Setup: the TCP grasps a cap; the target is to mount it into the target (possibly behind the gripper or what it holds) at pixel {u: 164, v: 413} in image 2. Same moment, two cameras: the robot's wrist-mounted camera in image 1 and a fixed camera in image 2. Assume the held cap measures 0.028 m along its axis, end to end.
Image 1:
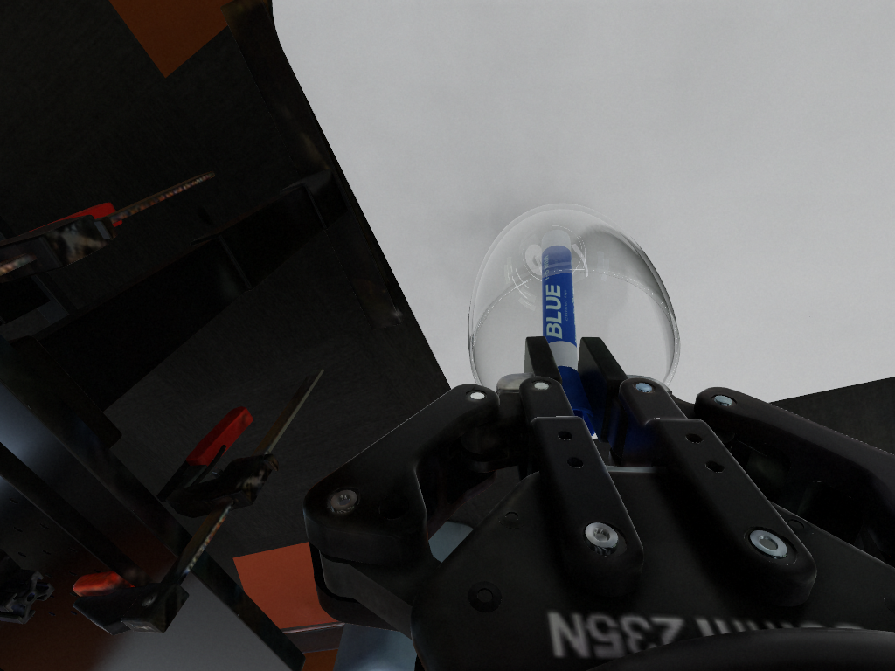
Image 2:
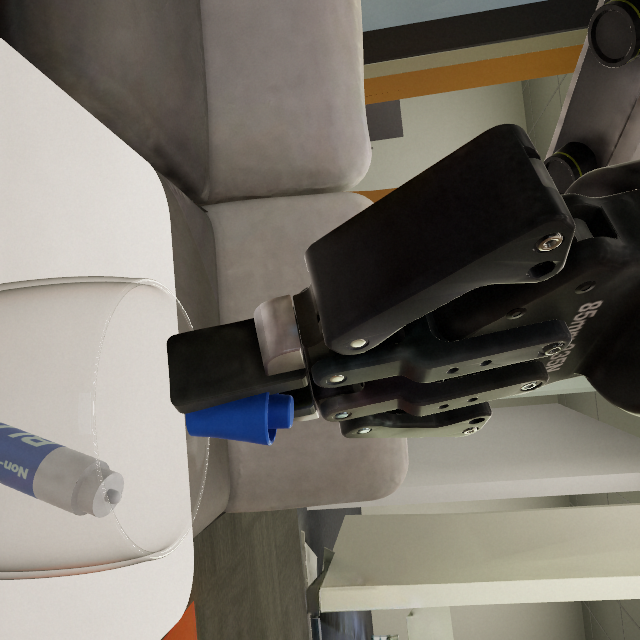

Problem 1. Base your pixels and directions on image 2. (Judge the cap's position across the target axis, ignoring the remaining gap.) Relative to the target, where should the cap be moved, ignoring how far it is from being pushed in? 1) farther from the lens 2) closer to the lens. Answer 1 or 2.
1
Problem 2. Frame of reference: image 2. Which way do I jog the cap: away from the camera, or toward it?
away
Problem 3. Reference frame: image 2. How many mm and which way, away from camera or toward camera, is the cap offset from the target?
5.2 mm toward the camera.
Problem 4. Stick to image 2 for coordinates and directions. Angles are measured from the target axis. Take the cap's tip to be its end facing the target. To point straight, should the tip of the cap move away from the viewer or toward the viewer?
away
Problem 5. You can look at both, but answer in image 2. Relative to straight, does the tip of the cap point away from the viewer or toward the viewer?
toward
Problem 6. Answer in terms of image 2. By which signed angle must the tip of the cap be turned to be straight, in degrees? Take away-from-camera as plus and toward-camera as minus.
+3°
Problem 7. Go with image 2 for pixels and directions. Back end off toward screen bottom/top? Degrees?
Toward screen bottom, 6°
